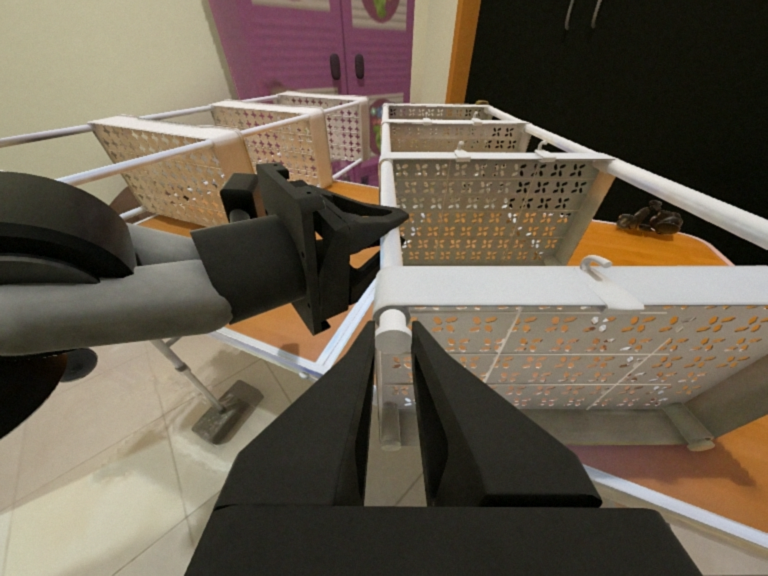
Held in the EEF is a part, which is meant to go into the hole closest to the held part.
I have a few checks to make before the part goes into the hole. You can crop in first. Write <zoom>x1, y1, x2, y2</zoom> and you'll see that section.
<zoom>330, 260, 430, 360</zoom>
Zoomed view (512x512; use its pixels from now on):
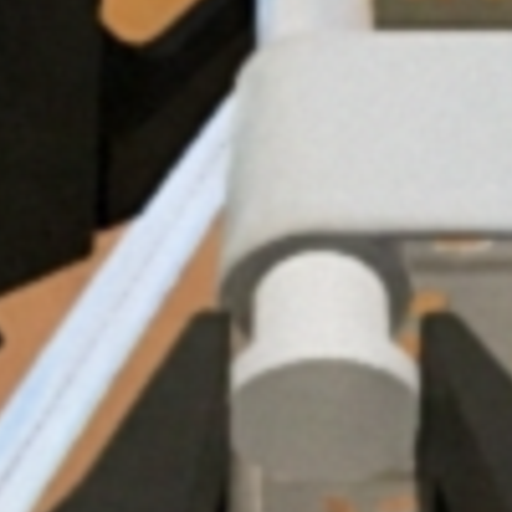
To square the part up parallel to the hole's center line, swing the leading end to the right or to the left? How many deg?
Left, 0.2°
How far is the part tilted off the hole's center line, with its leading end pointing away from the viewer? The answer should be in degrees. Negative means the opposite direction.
0.7
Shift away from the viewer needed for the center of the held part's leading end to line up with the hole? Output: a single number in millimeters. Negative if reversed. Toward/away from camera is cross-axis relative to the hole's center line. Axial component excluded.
2
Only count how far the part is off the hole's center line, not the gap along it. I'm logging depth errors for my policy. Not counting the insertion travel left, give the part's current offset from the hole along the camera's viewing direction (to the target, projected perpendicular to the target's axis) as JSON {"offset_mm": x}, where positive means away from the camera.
{"offset_mm": -2}
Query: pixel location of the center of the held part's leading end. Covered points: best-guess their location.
(320, 294)
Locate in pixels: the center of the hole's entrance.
(319, 303)
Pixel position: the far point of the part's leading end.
(321, 337)
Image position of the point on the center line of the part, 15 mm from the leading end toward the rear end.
(323, 416)
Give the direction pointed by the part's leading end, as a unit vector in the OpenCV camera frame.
[0.00, -0.65, 0.76]
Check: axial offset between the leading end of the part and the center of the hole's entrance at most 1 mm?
Yes
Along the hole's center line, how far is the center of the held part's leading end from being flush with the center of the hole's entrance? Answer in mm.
1 mm
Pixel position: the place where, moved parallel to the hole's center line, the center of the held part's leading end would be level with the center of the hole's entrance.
(319, 288)
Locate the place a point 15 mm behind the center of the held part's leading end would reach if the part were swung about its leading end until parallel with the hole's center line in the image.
(324, 418)
